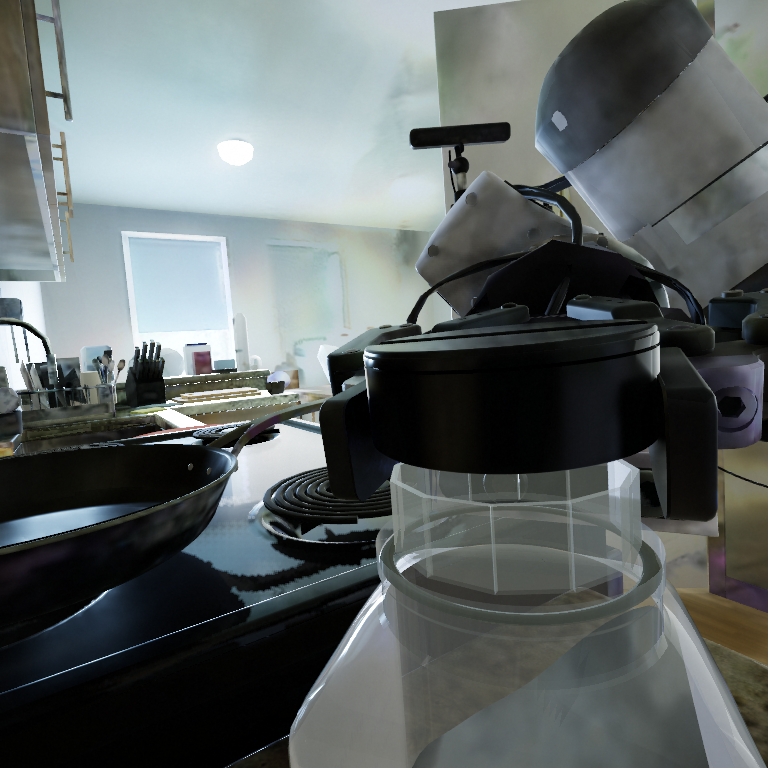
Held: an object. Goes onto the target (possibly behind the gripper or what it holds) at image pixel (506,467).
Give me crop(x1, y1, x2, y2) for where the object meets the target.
crop(310, 280, 750, 720)
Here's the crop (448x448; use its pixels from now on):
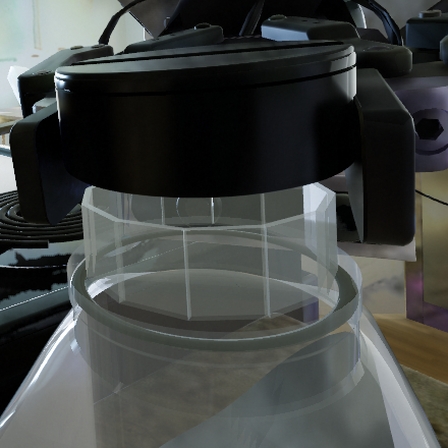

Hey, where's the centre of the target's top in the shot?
(200, 190)

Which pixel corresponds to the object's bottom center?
(200, 150)

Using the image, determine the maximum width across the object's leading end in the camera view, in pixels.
294 px

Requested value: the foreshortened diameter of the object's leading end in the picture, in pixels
76 px

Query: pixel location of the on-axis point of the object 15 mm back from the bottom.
(195, 77)

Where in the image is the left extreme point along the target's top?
(82, 191)

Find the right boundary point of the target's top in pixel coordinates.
(332, 189)

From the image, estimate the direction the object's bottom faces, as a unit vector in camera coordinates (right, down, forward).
[0.10, 0.98, 0.15]

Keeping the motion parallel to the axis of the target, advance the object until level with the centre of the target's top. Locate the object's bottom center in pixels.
(202, 190)

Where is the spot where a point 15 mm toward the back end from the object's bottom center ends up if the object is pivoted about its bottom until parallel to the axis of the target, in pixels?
(196, 76)

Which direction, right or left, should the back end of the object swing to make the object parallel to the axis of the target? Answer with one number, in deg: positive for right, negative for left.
0.7

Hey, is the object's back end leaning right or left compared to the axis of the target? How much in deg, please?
Left, 0.7°

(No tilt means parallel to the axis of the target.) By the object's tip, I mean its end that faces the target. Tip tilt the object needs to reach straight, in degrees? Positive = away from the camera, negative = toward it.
-4.7°

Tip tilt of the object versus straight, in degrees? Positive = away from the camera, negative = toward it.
+4.7°
